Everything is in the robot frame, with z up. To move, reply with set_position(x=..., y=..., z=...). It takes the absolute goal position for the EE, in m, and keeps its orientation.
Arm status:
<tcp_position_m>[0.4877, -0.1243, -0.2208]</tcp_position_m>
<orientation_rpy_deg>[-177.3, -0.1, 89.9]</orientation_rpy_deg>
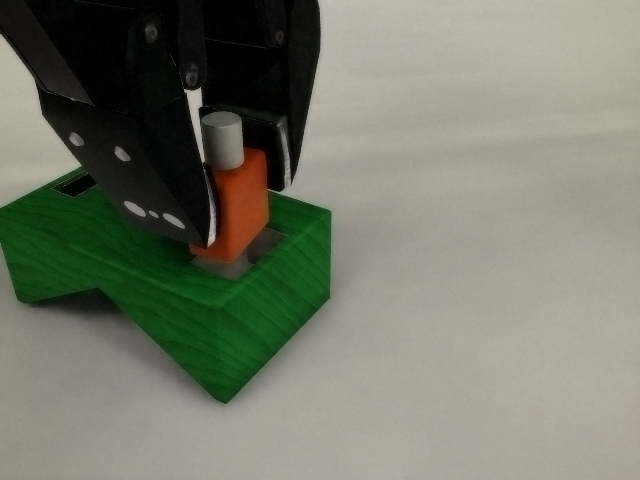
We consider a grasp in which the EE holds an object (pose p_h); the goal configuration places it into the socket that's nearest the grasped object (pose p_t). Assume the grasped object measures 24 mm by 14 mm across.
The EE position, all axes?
[0.4877, -0.1243, -0.2208]
